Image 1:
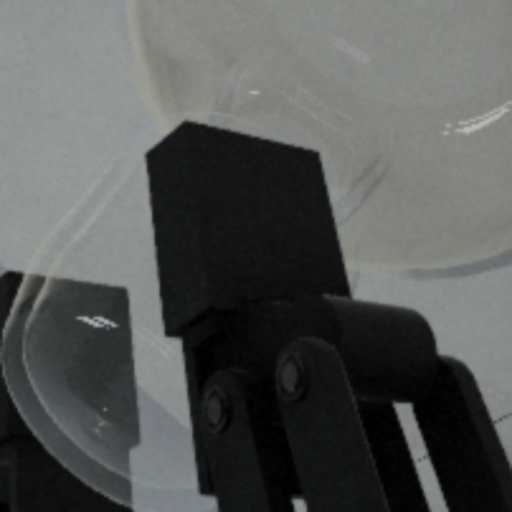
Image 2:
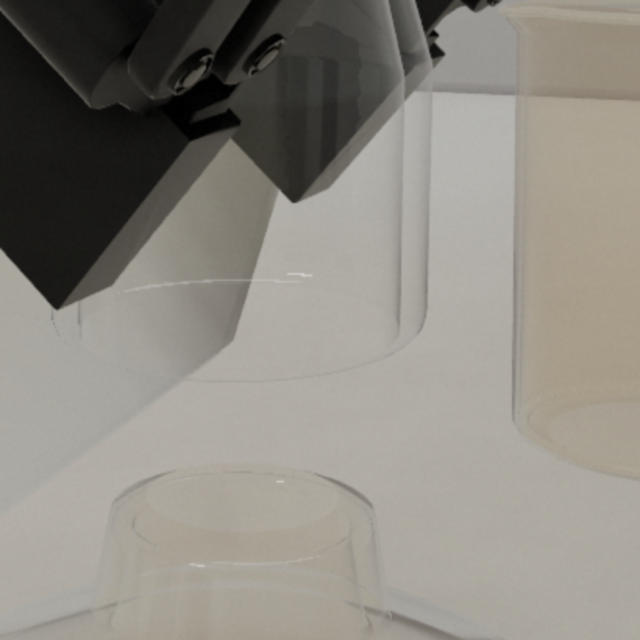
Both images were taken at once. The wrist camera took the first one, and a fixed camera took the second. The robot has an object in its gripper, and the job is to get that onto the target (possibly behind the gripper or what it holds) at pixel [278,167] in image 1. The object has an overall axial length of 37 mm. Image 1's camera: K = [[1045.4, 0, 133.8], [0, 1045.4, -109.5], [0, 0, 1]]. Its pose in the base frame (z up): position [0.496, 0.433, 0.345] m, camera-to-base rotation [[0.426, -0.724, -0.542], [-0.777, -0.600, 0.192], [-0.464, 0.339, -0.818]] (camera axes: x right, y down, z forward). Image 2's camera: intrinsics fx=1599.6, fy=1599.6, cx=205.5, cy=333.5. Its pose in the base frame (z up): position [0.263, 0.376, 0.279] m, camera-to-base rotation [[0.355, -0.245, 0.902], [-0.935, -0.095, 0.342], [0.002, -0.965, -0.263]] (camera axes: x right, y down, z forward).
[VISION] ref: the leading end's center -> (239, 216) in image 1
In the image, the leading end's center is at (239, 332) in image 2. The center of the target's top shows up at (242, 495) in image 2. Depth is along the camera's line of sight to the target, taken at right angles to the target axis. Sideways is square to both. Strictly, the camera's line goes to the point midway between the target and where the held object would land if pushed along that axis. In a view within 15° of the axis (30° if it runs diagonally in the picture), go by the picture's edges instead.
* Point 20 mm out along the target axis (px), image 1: (224, 253)
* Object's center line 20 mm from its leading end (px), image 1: (169, 318)
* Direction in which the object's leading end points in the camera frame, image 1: [0.49, -0.34, 0.80]
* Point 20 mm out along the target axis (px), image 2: (244, 286)
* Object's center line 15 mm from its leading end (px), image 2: (236, 171)
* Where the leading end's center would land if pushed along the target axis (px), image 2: (238, 486)
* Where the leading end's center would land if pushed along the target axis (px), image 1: (279, 154)

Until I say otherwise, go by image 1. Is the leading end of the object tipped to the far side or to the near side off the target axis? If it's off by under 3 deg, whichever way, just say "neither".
neither

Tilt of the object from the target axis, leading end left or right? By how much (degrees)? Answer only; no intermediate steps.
1.1 deg right

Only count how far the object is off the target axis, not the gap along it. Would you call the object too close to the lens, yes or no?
Yes
